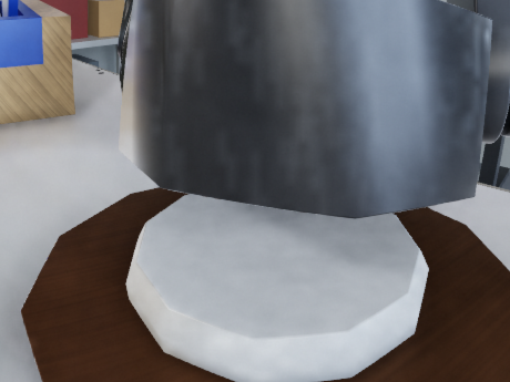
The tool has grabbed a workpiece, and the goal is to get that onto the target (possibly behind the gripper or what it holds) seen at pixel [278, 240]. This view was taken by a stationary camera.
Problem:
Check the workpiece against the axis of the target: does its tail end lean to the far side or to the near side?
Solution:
far side

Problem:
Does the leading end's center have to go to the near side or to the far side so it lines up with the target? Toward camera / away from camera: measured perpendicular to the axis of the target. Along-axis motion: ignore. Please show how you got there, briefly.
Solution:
Leading end at (297, 166), target at (278, 240)
Gap along the axis ≈ 7.6 mm
Pushed straight on, it lands at (295, 202)
Its miss has a component of 38.5 px to the far side
Scale that way ≈ 2.85 px/mm
Offset = 38.5 / 2.85 = 13.5 mm
Final answer: near side

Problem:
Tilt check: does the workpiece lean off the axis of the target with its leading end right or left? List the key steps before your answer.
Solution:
Leading end at (297, 166)
20 mm back along its center line: (308, 57)
If it were straight, that would be at (302, 58)
The difference has a component of 5.7 px right
At about 5.67 px/mm, that's 5.7 / 5.67 = 1.0 mm
Its tail end leans asin(1.0 / 20) = 3° that way, so its leading end points left
Final answer: left
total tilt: 14°
